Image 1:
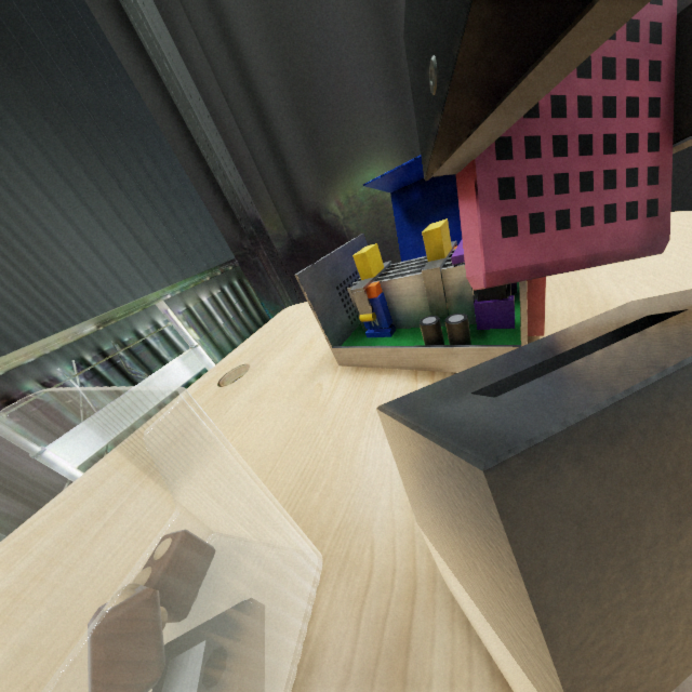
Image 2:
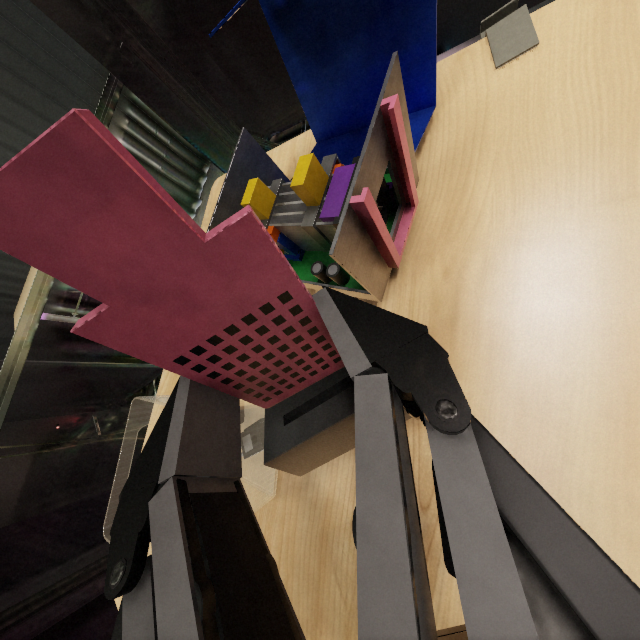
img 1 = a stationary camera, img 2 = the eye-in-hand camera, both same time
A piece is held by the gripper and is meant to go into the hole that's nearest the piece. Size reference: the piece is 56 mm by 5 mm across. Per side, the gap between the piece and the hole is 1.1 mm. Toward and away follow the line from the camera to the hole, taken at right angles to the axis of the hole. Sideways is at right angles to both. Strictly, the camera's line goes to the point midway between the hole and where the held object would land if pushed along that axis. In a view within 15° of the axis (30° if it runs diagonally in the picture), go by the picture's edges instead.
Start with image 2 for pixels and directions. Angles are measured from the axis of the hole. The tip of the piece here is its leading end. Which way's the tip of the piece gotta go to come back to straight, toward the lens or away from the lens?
Toward

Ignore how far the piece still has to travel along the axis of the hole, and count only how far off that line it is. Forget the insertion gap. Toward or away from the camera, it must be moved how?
Away from the camera

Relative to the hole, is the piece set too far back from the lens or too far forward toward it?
Too far forward toward the lens, 3.2 mm.

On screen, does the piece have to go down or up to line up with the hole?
Down

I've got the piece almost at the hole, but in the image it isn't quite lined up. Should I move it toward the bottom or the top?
bottom
